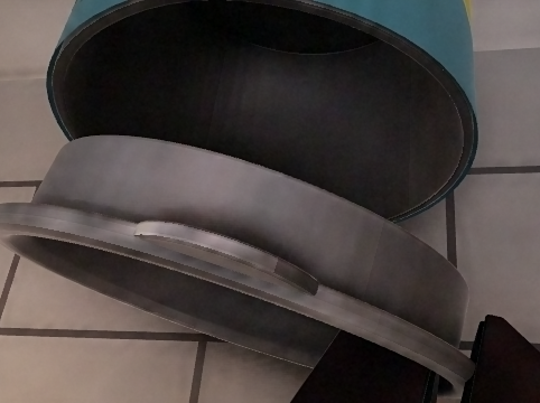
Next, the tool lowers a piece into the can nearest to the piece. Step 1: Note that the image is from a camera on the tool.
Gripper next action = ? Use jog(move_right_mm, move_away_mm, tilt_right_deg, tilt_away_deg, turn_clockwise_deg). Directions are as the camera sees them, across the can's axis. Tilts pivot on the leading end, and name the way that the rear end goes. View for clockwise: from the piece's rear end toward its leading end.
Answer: jog(-1.7, -0.1, 11, -8, 0)
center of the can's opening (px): (264, 151)
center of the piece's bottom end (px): (262, 243)
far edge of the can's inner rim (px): (254, 228)
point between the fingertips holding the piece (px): (455, 361)
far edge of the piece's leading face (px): (259, 282)
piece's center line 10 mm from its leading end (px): (238, 310)
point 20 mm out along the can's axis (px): (246, 271)
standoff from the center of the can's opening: 15.5 mm
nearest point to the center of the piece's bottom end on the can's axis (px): (250, 241)
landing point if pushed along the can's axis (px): (275, 153)
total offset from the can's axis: 1.7 mm
